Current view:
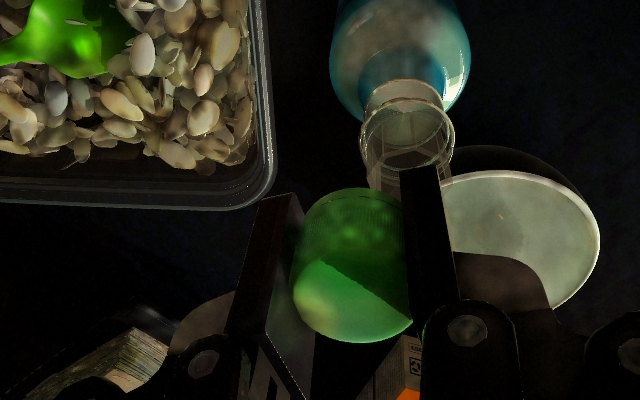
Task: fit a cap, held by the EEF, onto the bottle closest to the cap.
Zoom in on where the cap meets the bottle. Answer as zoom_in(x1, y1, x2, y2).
zoom_in(150, 60, 490, 400)
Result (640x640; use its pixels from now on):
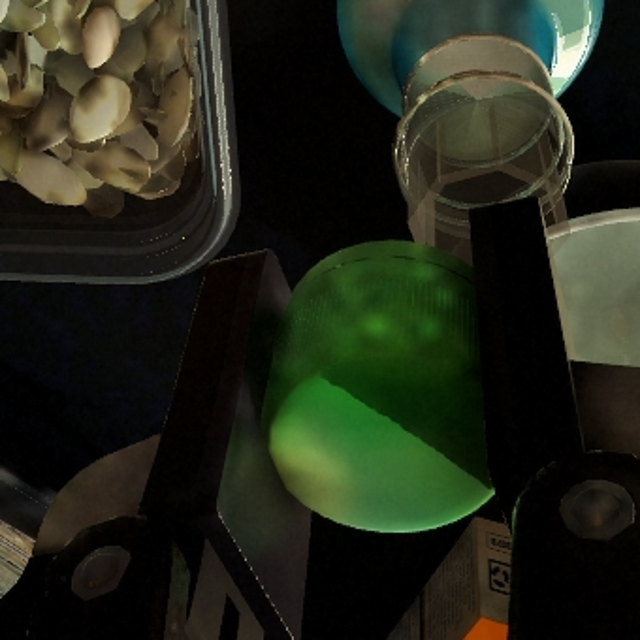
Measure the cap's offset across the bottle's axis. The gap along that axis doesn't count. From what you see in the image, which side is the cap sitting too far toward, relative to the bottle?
The left
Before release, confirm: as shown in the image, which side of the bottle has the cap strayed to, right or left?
Left
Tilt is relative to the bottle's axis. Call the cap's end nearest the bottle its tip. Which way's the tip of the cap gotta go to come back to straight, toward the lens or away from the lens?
Toward
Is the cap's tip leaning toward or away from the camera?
It's leaning away from the camera.
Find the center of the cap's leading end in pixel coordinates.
[394, 333]
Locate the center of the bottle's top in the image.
[489, 228]
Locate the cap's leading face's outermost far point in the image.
[399, 416]
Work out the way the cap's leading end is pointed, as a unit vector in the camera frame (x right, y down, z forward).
[0.10, -0.55, 0.83]
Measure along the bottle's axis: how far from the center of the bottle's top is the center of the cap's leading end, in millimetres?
20.7 mm
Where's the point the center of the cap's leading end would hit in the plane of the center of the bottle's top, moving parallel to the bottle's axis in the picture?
[397, 225]
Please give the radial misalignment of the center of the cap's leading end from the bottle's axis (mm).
11.8
